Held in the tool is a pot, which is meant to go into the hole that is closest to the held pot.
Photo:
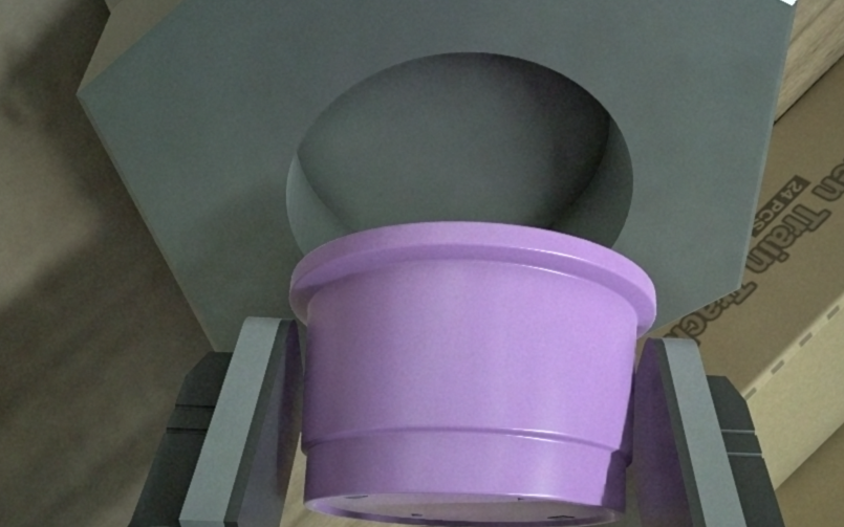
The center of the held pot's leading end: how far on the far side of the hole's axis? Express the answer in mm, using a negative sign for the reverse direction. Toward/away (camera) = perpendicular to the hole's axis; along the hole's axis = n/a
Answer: 3.4
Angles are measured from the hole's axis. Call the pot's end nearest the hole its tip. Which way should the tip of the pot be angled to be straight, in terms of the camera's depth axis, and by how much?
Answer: Away from the camera, 23°
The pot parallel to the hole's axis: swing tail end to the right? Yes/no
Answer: Yes
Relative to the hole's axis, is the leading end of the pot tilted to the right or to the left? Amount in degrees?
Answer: Right, 9°
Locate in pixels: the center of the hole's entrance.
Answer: (463, 209)
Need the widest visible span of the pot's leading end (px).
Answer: 363 px
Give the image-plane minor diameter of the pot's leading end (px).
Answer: 131 px
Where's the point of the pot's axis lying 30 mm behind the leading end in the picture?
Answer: (466, 486)
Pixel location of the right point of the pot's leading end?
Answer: (653, 303)
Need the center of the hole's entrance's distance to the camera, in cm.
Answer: 14.4 cm
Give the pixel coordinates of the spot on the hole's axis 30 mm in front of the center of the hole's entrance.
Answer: (479, 338)
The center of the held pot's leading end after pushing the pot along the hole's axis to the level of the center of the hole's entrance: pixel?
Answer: (464, 224)
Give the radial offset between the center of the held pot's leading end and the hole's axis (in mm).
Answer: 3.4 mm
